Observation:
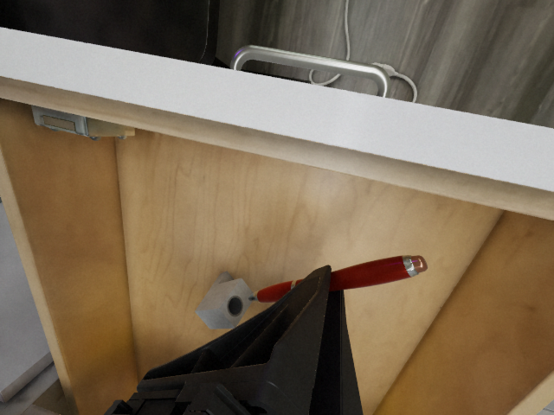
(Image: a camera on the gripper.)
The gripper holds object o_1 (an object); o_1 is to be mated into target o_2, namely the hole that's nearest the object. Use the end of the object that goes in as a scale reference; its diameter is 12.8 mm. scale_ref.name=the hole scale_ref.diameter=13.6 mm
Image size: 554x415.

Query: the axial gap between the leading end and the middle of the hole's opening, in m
0.009
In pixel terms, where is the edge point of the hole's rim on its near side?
(228,306)
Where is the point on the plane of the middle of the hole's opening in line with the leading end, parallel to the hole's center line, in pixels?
(243,299)
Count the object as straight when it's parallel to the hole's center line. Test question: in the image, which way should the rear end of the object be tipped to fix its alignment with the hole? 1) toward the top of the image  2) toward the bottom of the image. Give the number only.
2
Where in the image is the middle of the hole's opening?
(235,305)
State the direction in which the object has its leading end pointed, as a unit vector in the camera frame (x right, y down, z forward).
[-0.71, 0.38, 0.59]
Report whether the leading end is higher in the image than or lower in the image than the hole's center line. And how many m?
0.004 m higher
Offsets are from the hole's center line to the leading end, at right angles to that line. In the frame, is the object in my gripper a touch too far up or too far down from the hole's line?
up
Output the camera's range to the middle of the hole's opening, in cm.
20.2 cm
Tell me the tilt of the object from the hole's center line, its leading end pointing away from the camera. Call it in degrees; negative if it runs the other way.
0
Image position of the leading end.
(250,298)
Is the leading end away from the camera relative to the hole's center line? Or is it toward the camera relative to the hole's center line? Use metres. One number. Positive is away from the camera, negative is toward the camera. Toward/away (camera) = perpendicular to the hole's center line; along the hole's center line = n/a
0.009
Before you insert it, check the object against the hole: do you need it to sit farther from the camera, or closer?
Closer
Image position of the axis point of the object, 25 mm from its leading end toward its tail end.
(269,294)
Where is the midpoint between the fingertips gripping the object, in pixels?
(328,276)
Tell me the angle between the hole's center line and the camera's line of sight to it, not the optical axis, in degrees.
35
